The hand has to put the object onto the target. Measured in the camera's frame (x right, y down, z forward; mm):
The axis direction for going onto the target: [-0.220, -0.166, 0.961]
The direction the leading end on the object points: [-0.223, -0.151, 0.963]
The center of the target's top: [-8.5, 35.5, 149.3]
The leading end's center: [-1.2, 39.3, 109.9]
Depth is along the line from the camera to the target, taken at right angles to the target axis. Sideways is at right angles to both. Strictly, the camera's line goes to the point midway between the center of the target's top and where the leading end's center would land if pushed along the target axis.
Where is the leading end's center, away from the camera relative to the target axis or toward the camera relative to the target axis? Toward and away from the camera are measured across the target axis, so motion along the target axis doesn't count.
toward
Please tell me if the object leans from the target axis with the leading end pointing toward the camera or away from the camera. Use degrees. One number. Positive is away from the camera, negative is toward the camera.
0.7
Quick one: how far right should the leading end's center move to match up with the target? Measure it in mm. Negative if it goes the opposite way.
0
